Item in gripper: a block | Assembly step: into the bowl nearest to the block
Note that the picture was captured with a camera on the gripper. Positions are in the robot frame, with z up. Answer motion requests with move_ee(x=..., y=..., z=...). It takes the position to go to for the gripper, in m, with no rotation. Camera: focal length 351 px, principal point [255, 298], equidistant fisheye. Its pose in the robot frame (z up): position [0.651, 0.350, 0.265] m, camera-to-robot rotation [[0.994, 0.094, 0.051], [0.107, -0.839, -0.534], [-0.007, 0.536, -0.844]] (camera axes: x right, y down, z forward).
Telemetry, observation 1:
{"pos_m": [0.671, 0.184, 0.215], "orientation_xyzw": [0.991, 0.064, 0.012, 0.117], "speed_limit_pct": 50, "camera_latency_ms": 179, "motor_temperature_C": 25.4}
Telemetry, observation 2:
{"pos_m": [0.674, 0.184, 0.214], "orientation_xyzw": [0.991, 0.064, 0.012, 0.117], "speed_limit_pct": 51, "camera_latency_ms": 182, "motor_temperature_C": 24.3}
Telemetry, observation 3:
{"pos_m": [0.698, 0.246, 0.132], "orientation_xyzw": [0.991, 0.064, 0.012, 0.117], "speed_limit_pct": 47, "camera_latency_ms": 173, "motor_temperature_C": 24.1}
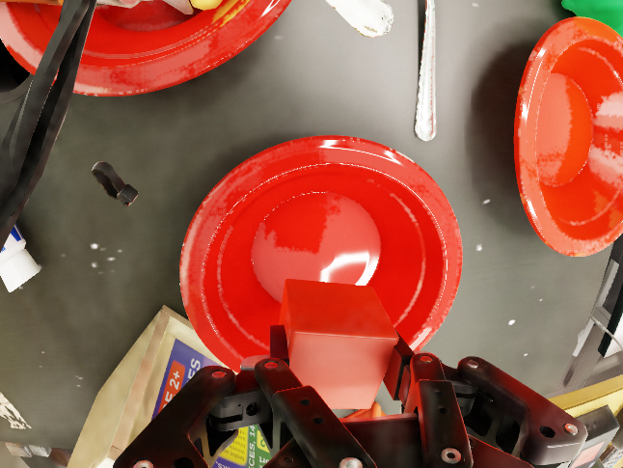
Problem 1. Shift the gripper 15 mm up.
move_ee(x=0.698, y=0.246, z=0.147)
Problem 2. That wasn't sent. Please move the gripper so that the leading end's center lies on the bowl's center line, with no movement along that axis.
move_ee(x=0.705, y=0.251, z=0.132)
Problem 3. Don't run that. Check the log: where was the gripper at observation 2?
[0.674, 0.184, 0.214]
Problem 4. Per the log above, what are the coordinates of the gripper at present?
[0.698, 0.246, 0.132]
